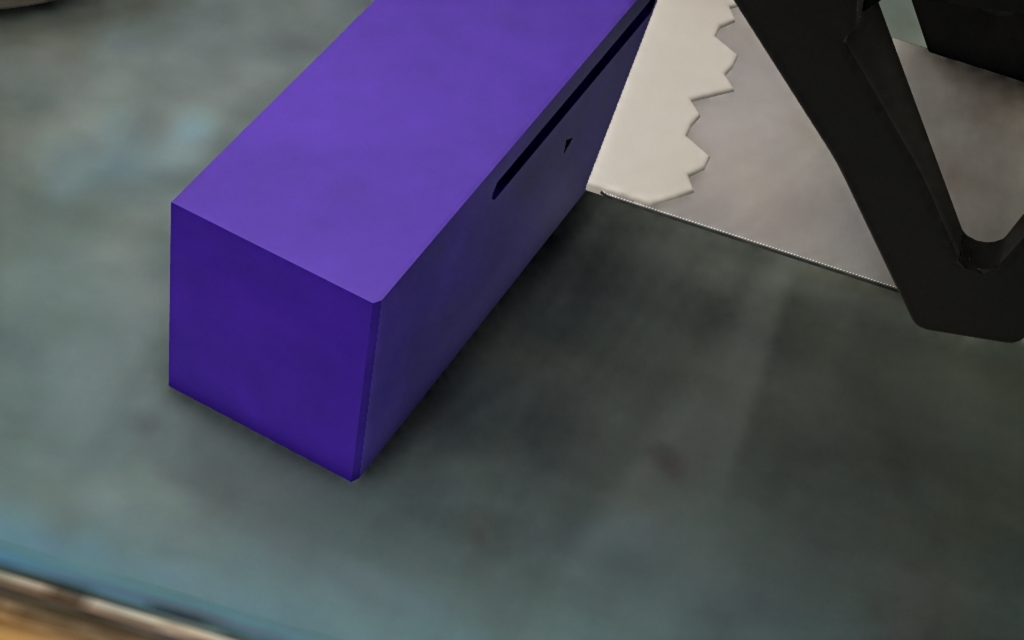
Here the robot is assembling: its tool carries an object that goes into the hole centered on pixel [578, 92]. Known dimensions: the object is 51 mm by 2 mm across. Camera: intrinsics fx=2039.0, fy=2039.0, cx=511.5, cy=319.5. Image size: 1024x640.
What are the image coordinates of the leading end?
(629, 72)
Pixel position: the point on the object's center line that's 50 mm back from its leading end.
(967, 180)
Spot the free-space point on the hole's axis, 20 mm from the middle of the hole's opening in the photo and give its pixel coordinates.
(700, 149)
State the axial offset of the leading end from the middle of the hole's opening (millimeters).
7.1 mm
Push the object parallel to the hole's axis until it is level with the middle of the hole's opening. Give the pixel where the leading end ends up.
(586, 52)
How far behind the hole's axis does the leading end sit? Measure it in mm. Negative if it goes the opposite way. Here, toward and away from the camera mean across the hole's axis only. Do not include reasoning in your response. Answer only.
-5.5
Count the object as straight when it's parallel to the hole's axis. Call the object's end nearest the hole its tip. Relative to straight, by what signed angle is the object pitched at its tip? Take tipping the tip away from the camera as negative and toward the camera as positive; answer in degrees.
+11°
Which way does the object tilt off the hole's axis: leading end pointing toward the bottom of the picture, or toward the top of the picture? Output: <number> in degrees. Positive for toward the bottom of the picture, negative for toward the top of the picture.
7
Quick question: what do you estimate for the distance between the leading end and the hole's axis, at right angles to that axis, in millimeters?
8.0 mm
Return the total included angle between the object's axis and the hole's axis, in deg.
13°
